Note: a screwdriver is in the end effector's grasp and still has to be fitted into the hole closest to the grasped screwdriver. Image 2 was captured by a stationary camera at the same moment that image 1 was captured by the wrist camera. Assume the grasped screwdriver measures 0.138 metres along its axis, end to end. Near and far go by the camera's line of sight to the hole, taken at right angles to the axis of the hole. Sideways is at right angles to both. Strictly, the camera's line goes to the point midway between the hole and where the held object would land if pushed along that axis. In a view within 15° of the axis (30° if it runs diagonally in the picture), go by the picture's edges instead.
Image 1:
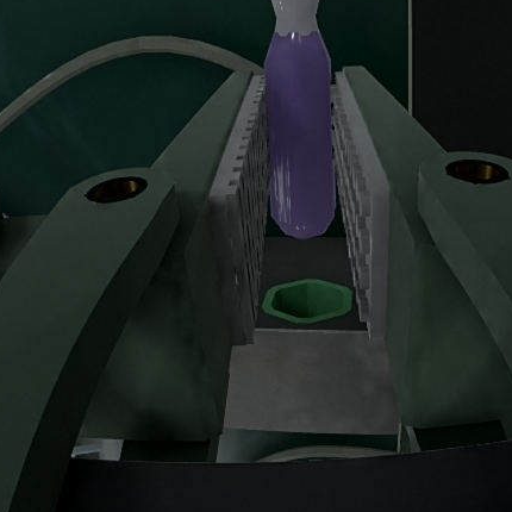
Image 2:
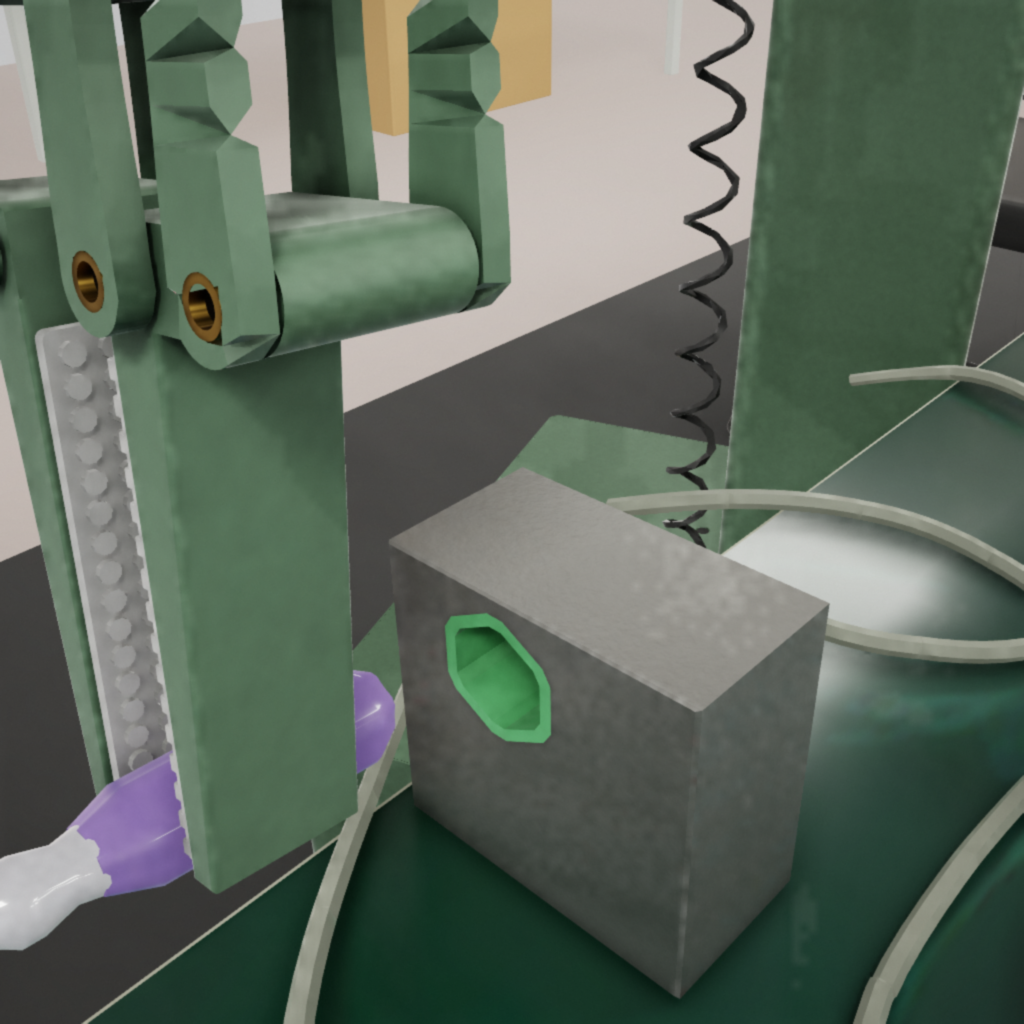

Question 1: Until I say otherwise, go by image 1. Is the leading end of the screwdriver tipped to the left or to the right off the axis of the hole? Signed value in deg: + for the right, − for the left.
1
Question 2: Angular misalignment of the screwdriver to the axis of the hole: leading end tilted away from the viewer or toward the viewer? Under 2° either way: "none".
Away
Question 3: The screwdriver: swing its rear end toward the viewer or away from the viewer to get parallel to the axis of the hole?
Away
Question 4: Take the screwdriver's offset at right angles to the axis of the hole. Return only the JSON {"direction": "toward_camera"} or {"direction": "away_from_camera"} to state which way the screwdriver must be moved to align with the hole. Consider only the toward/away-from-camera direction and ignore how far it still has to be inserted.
{"direction": "away_from_camera"}
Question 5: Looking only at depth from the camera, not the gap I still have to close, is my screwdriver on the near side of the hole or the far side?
It's on the near side.
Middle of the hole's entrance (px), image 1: (307, 299)
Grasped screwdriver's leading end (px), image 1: (305, 229)
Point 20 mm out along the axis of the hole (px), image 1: (305, 233)
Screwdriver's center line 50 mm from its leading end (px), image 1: (296, 21)
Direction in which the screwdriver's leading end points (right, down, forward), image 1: [0.02, 0.90, 0.43]
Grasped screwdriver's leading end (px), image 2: (374, 701)
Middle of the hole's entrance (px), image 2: (496, 679)
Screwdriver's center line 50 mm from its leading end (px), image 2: (71, 870)
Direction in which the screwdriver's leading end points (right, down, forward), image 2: [0.69, -0.32, 0.65]
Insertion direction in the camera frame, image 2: [0.69, -0.40, 0.61]
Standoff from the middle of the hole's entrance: 25.2 mm
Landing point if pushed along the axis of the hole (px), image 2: (489, 627)
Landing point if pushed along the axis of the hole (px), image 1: (308, 318)
